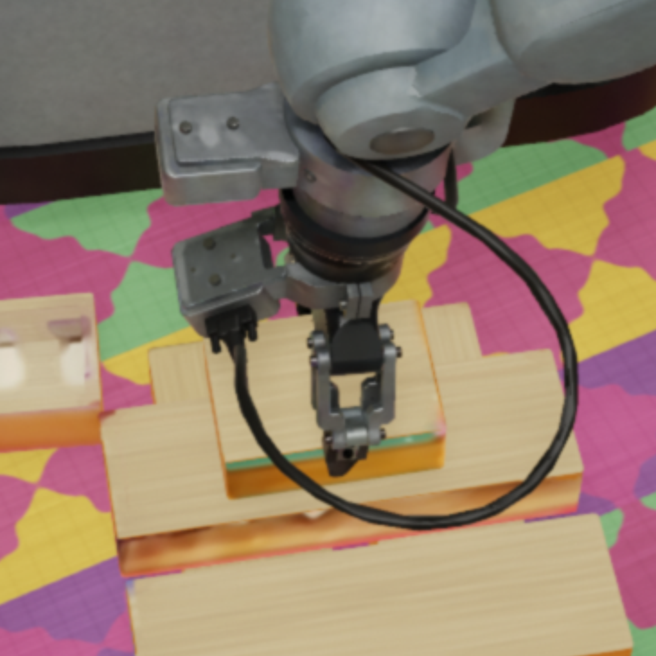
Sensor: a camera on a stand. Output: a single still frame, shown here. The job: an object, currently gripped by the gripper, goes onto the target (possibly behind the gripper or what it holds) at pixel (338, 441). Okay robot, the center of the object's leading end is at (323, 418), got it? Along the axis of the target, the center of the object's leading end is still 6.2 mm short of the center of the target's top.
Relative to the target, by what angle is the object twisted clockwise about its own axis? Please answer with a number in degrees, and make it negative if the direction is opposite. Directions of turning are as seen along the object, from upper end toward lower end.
0

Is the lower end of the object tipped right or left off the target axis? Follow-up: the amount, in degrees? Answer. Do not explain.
1° right

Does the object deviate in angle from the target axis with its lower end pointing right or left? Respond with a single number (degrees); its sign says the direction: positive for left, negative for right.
-1

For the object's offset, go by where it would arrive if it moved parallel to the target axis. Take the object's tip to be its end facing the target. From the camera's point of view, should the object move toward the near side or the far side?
Toward the near side.

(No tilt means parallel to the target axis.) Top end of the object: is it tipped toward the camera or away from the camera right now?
toward

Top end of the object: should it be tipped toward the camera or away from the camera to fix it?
away

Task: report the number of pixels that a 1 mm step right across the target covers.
2.0

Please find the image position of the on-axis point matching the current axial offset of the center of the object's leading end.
(338, 434)

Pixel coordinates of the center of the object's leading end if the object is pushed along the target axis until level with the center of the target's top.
(323, 425)
